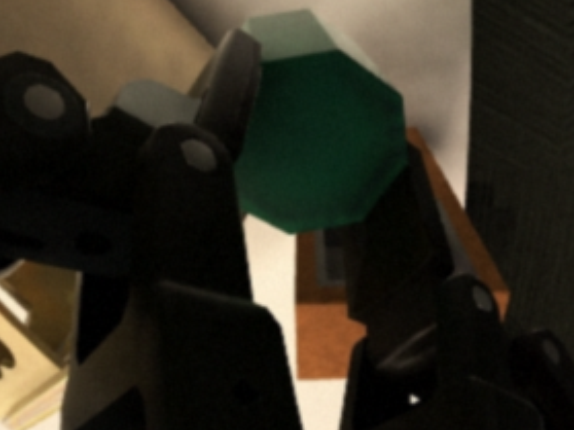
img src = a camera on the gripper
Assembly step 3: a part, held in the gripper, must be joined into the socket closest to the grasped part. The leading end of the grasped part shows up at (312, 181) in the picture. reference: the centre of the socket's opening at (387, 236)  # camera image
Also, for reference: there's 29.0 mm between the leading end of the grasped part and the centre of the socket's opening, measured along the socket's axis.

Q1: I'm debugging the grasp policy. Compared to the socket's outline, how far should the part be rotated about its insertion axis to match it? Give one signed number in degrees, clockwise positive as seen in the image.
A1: 7°
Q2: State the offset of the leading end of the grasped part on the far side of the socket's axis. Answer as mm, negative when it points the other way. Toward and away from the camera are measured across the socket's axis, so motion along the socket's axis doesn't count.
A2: -22
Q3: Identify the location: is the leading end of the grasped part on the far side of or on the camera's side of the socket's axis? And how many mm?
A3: 22 mm to the camera's side
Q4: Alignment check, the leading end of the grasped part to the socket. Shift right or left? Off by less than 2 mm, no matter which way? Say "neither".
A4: Right
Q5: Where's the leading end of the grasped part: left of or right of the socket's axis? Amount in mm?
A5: 21 mm left
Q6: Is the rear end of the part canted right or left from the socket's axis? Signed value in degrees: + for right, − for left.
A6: -7
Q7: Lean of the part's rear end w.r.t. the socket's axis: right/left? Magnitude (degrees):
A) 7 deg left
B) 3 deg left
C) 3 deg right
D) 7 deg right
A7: A
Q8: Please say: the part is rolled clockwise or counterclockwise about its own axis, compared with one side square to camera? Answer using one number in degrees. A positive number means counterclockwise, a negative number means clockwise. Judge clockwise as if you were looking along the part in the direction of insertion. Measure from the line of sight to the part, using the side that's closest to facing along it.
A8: +4
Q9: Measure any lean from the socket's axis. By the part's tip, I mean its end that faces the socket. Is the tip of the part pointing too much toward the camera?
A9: No
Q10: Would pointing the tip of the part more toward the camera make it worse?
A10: No
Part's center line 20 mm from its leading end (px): (301, 105)
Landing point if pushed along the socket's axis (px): (312, 276)
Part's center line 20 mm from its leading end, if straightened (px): (313, 102)
